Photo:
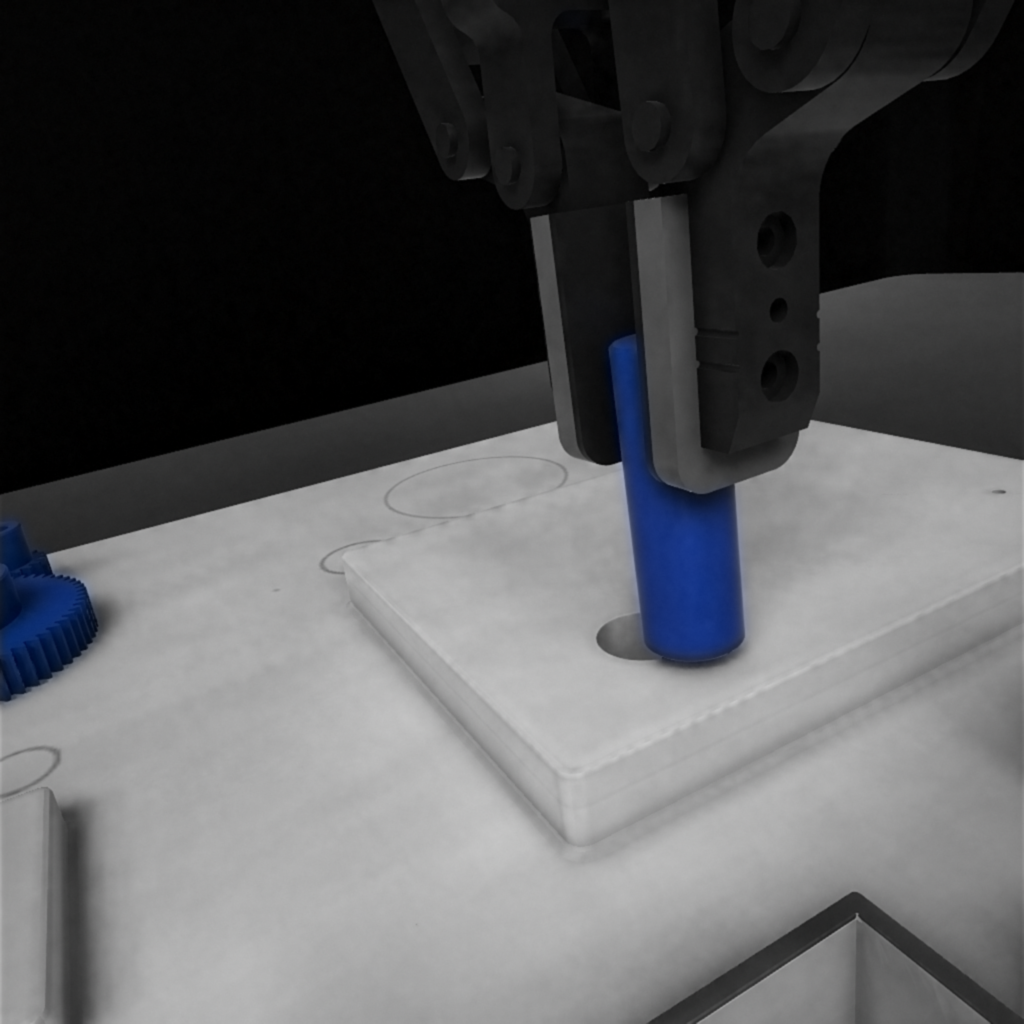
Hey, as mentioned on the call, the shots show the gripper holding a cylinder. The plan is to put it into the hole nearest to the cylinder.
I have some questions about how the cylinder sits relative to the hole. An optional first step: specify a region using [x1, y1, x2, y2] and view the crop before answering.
[530, 340, 920, 730]
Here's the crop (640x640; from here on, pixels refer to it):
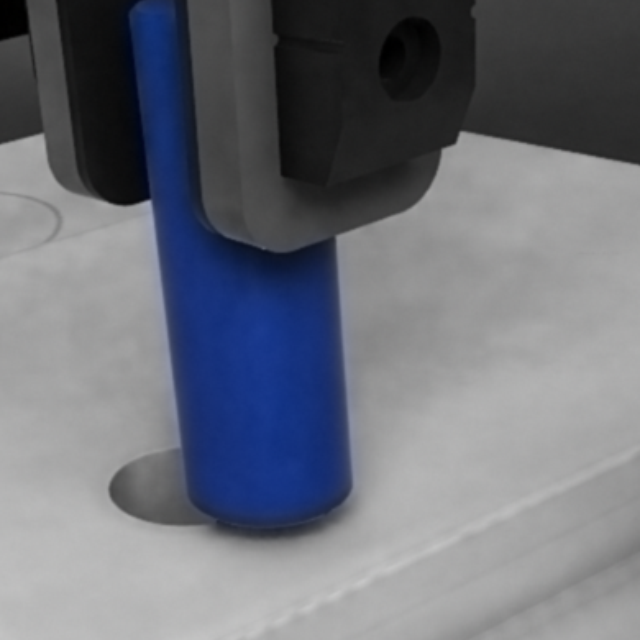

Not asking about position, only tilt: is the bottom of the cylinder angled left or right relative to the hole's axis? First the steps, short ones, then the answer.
Bottom at [268, 487]
20 mm back along its center line: [251, 301]
If it were straight, that would be at [257, 300]
The difference has a component of 6.3 px left
At about 10.83 px/mm, that's 6.3 / 10.83 = 0.6 mm
Its top leans asin(0.6 / 20) = 2° that way, so its bottom points right
So: right

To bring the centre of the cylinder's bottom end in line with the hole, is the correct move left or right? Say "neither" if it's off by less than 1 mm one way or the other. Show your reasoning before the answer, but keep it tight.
Bottom at [268, 487], hole at [189, 482]
Gap along the axis ≈ 2.9 mm
Pushed straight in, it lands at [270, 512]
Its miss has a component of 78.7 px right
Scale that way ≈ 9.88 px/mm
Offset = 78.7 / 9.88 = 8.0 mm
So: left

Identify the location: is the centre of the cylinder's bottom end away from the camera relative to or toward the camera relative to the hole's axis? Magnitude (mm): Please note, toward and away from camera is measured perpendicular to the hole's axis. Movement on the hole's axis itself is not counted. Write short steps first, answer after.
Bottom at [268, 487], hole at [189, 482]
Gap along the axis ≈ 2.9 mm
Pushed straight in, it lands at [270, 512]
Its miss has a component of 33.2 px toward the camera
Scale that way ≈ 4.89 px/mm
Offset = 33.2 / 4.89 = 6.8 mm
So: toward, 6.8 mm

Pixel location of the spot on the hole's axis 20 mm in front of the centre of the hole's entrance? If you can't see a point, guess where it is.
[174, 307]

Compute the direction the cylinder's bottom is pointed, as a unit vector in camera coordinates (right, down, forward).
[0.16, 0.93, 0.34]

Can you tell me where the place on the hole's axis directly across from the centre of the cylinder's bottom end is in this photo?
[187, 458]
